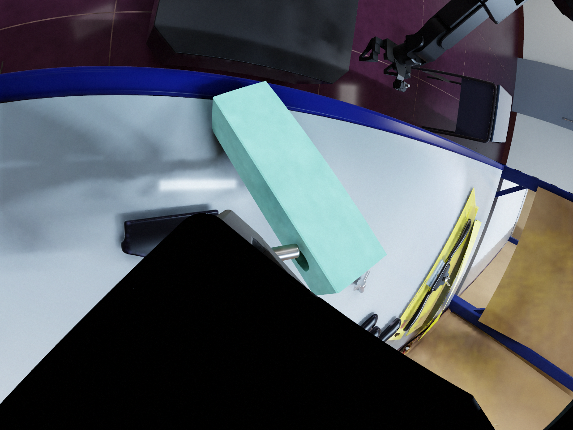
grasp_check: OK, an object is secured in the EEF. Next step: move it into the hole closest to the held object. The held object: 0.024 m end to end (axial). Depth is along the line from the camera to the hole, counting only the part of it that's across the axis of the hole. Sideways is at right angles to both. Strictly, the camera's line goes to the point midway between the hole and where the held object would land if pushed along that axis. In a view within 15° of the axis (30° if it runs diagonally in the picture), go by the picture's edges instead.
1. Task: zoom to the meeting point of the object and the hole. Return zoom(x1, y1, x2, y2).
zoom(250, 200, 350, 300)
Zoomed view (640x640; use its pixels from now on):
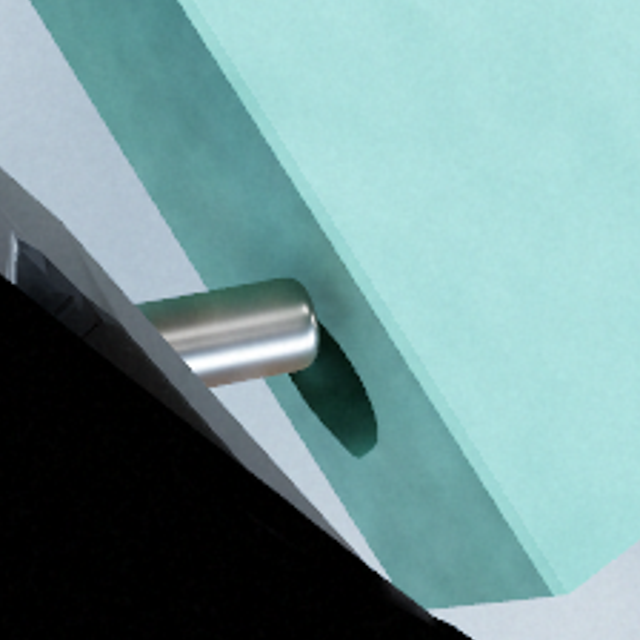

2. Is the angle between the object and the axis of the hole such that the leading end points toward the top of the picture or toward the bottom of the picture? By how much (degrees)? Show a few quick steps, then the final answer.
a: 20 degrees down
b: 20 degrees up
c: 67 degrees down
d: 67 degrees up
Leading end at (305,321)
10 mm back along its center line: (121,355)
If it were straight, that would be at (145,420)
The difference has a component of 67.3 px toward the top of the picture
At about 19.98 px/mm, that's 67.3 / 19.98 = 3.4 mm
Its tail end leans asin(3.4 / 10) = 20° that way, so its leading end points toward the bottom of the picture
=> a

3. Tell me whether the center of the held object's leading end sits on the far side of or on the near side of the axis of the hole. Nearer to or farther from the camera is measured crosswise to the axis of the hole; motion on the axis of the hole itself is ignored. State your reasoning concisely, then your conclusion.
Leading end at (305,321), hole at (322,376)
Gap along the axis ≈ 1.2 mm
Pushed straight in, it lands at (324,309)
Its miss has a component of 37.4 px to the near side
Scale that way ≈ 6.43 px/mm
Offset = 37.4 / 6.43 = 5.8 mm
=> Near side
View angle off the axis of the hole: 70 degrees
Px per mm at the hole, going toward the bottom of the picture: 18.1
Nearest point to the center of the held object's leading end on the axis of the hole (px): (304,387)
